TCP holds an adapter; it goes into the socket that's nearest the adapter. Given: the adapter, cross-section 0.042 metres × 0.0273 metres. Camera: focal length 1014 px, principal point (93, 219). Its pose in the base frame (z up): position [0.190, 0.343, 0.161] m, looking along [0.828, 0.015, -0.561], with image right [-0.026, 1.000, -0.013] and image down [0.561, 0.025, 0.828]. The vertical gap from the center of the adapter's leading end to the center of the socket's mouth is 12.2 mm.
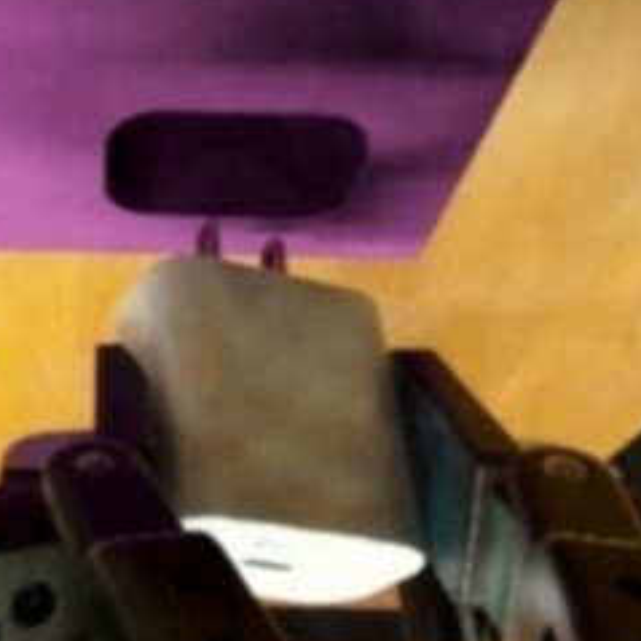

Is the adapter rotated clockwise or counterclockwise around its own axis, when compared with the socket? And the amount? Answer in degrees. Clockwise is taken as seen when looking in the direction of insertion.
20° clockwise
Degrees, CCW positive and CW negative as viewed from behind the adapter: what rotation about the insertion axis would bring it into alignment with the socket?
20°
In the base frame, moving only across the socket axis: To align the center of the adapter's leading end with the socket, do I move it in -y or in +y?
-y
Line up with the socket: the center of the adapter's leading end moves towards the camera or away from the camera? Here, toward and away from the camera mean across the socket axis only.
Towards
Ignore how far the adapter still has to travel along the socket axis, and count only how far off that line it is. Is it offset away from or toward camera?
Away
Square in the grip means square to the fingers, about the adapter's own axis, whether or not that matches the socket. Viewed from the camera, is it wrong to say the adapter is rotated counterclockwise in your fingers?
Yes
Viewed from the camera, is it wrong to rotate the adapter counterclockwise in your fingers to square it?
No
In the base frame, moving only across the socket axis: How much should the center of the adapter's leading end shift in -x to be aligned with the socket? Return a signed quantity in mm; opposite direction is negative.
+3
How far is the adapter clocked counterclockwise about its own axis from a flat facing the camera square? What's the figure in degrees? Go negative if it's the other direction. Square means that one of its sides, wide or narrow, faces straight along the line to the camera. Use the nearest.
-30
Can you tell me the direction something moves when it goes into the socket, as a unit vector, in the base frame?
[0.00, 0.00, -1.00]
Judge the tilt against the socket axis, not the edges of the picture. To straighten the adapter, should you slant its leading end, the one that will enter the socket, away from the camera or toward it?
toward
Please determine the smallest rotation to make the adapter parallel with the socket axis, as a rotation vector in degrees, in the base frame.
[0, 2, 0]
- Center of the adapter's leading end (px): (239, 234)
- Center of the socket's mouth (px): (231, 168)
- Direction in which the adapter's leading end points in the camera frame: [0.02, -0.81, 0.59]
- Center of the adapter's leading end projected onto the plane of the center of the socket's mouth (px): (234, 178)
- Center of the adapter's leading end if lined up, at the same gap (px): (236, 224)
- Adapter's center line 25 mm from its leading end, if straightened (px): (249, 364)
